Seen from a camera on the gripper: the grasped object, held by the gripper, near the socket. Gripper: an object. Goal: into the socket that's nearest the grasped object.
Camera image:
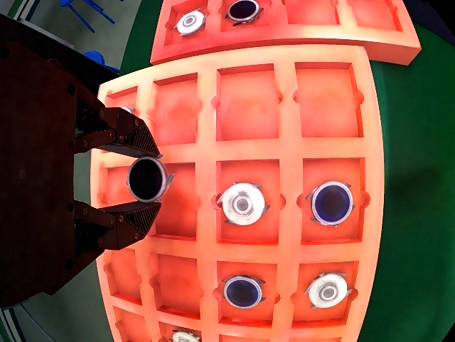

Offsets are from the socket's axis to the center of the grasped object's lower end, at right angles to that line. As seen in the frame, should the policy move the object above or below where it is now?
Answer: Below

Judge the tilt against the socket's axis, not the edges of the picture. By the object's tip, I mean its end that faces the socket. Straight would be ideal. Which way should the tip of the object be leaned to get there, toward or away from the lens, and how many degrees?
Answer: Toward the lens, 6.4°

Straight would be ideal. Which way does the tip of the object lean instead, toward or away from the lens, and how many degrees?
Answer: Away from the lens, 6.4°
